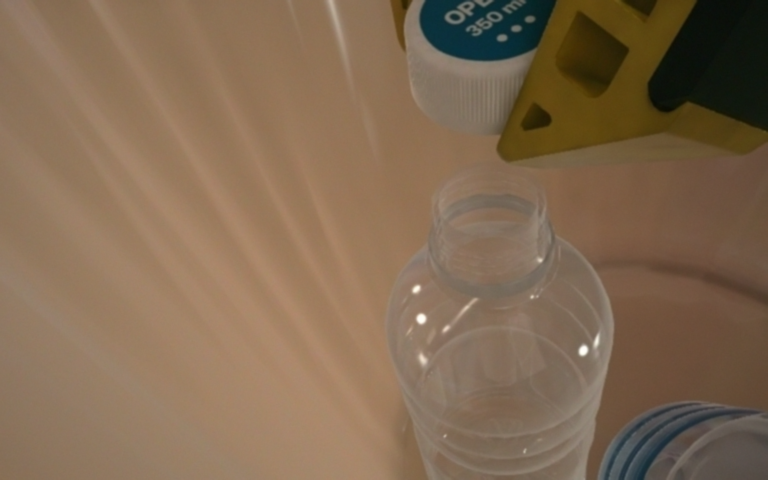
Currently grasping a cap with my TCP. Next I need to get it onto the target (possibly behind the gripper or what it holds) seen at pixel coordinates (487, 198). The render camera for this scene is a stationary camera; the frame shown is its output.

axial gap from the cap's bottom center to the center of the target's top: 30.8 mm
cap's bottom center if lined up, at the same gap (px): (480, 85)
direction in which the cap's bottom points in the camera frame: [0.14, 0.53, 0.83]

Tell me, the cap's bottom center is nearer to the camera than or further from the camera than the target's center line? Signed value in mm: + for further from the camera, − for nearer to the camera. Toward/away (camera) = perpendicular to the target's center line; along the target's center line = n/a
2.6

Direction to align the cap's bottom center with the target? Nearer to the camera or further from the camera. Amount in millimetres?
2.6 mm nearer
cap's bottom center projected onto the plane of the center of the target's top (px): (495, 190)

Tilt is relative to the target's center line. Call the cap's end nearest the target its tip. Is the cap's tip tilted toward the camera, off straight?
No.

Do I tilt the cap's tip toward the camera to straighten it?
Yes.
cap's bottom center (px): (489, 76)
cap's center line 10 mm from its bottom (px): (489, 34)
